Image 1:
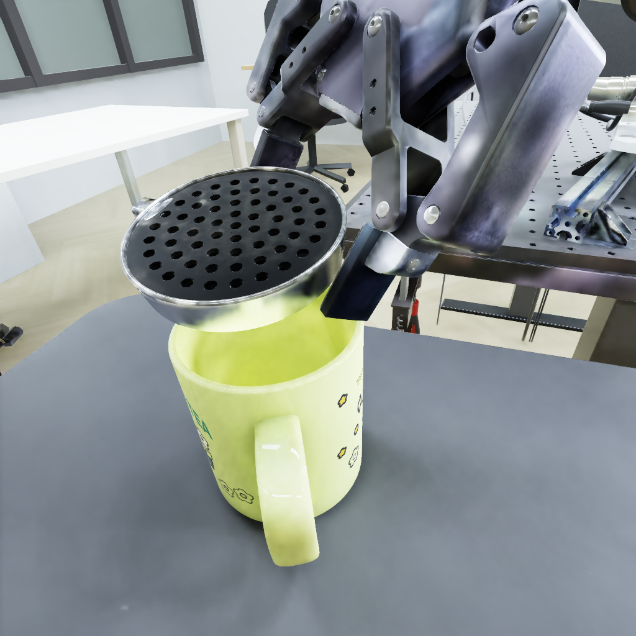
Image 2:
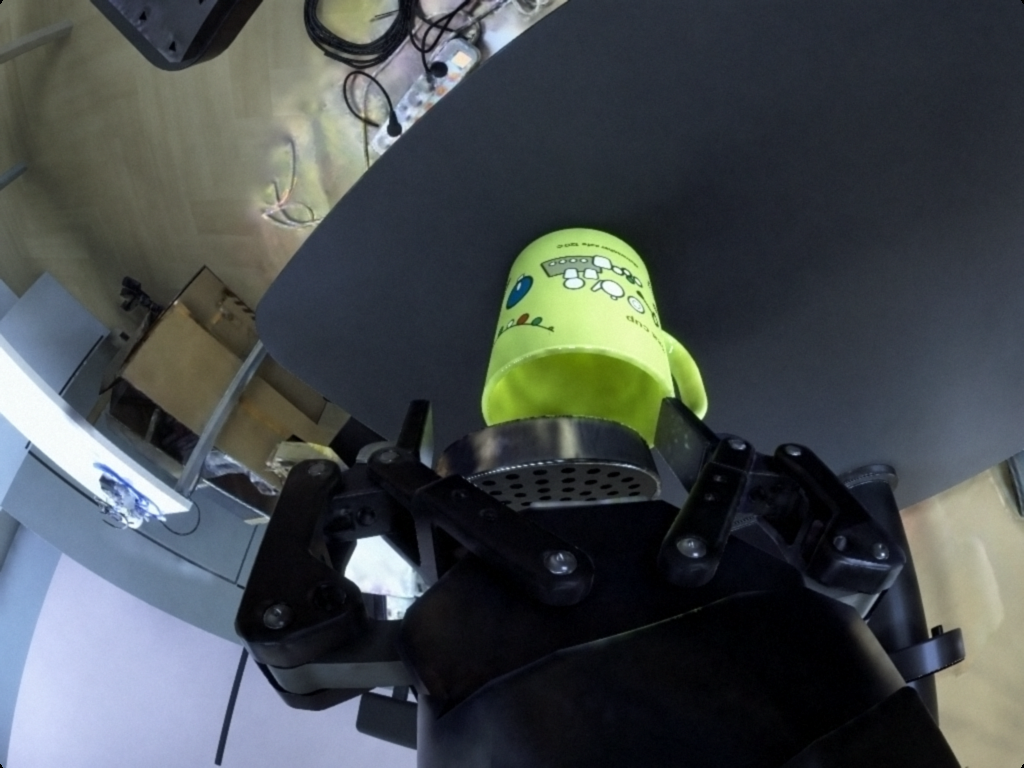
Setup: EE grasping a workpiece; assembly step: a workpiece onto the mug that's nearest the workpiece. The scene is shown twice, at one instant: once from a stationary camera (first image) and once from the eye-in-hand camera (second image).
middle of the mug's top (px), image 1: (267, 321)
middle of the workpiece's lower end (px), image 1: (244, 257)
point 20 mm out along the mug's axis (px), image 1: (260, 282)
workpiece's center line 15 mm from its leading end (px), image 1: (236, 228)
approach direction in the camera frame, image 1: [0.06, 0.81, 0.58]
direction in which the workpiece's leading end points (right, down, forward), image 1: [0.09, 0.67, 0.74]
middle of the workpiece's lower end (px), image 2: (543, 466)
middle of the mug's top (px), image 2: (579, 418)
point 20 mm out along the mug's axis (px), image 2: (578, 457)
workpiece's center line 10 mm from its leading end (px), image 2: (545, 489)
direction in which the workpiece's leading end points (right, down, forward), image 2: [-0.06, -0.83, 0.56]
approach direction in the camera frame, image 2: [0.10, -0.74, 0.66]
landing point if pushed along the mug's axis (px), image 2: (546, 416)
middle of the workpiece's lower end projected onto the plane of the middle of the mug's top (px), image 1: (253, 306)
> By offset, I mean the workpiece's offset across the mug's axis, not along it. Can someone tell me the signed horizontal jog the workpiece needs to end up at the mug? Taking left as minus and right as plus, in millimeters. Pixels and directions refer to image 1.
+4.7 mm
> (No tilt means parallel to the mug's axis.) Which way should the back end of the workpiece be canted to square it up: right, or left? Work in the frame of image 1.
It should be canted right.
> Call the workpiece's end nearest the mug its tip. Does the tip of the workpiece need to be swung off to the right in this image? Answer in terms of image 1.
No.
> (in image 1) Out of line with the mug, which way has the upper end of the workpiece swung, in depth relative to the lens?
Toward the lens
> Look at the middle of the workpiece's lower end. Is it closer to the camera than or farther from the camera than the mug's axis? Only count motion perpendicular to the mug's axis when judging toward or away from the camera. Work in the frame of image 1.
farther
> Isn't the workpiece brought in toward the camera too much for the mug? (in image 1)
No
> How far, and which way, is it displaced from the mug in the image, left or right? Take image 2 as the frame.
14.2 mm left
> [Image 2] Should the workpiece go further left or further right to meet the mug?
right
